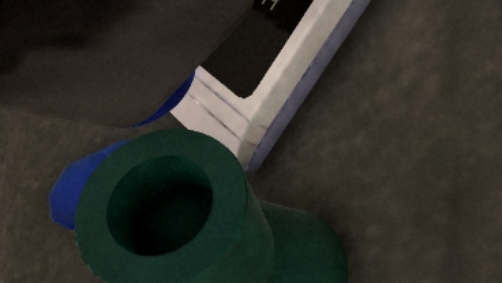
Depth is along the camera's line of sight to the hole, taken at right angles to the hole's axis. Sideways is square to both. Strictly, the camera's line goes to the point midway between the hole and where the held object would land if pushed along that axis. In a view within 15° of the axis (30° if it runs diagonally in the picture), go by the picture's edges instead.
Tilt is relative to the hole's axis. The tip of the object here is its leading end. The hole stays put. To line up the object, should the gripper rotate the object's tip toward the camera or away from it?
Rotate the tip 6° toward the camera.

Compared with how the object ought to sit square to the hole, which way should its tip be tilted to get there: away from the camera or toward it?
Toward it

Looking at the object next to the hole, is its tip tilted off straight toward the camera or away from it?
Its tip is tilted off away from the camera.

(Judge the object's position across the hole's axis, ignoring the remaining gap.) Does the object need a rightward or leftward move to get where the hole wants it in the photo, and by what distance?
Leftward, 8.2 mm

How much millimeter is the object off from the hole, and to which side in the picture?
8.2 mm to the right

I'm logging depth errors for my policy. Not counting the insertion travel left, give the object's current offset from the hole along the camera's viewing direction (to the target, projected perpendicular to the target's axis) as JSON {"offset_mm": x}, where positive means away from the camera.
{"offset_mm": 3.0}

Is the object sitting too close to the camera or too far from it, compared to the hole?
Too far

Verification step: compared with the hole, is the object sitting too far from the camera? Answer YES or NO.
YES
